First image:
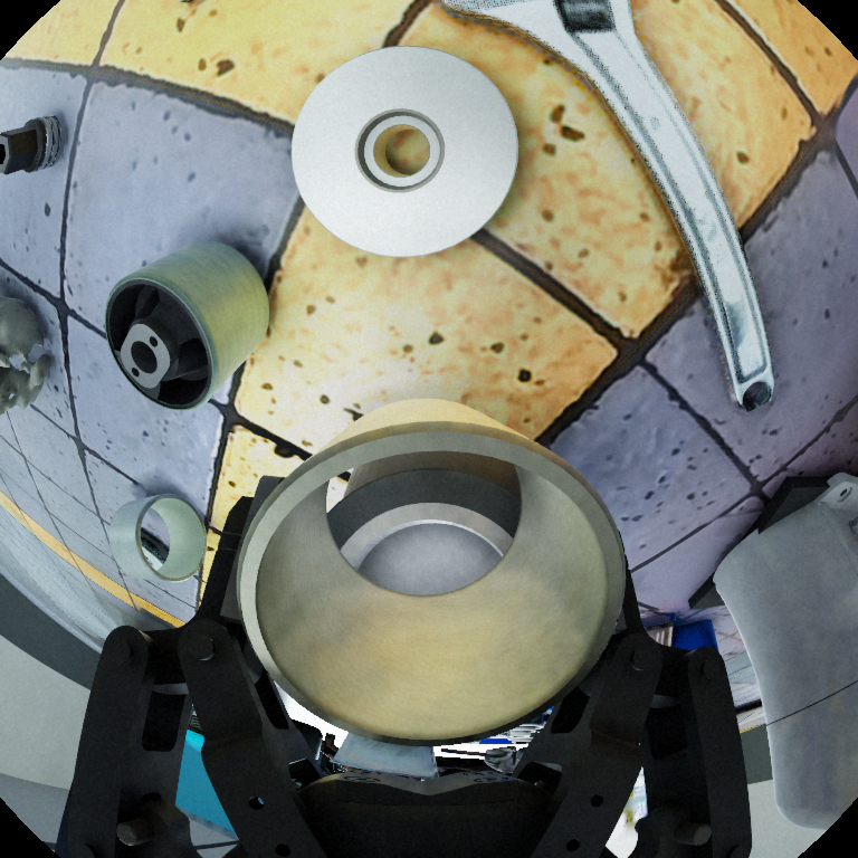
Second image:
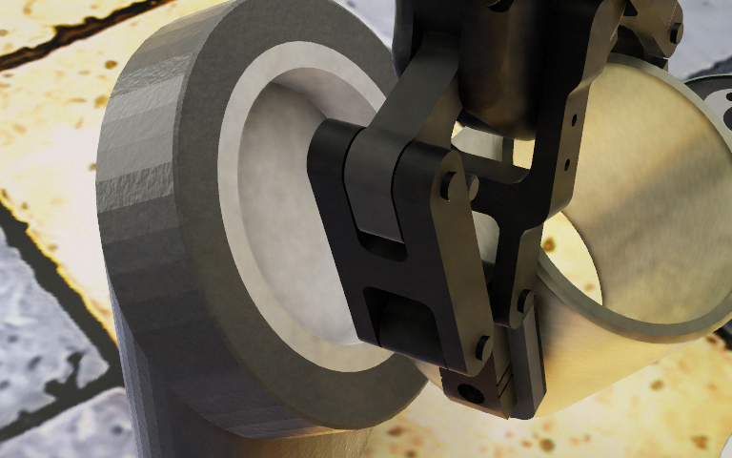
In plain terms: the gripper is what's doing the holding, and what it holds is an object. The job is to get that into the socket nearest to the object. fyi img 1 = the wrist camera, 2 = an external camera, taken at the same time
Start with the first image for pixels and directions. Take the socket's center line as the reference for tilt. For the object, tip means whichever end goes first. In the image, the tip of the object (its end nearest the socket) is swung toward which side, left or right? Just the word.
left
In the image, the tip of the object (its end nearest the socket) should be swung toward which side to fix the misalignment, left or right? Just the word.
right
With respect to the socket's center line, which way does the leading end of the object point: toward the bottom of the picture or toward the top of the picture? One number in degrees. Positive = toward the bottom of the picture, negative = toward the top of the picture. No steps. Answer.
-26
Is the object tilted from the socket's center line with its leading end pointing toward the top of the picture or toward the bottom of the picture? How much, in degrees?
26° up
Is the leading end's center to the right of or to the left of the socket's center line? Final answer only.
right
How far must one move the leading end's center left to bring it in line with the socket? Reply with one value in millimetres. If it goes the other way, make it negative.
1.3
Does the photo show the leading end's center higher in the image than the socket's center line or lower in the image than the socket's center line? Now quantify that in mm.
35.0 mm higher
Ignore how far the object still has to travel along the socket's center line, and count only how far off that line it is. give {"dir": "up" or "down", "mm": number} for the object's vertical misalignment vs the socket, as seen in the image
{"dir": "up", "mm": 35.0}
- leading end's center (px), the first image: [424, 510]
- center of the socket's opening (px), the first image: [429, 610]
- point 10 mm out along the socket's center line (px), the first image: [426, 614]
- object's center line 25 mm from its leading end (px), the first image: [427, 544]
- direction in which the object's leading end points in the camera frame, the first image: [-0.04, -0.13, 0.99]
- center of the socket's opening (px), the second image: [332, 205]
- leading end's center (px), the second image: [497, 284]
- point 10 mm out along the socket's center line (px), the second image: [364, 197]
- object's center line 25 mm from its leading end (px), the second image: [550, 248]
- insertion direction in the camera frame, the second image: [-0.79, 0.18, 0.59]
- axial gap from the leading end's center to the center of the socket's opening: 28.7 mm
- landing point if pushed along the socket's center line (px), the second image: [404, 301]
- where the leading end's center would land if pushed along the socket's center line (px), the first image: [432, 519]
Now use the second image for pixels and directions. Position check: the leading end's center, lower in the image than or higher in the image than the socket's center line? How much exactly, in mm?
27.7 mm lower
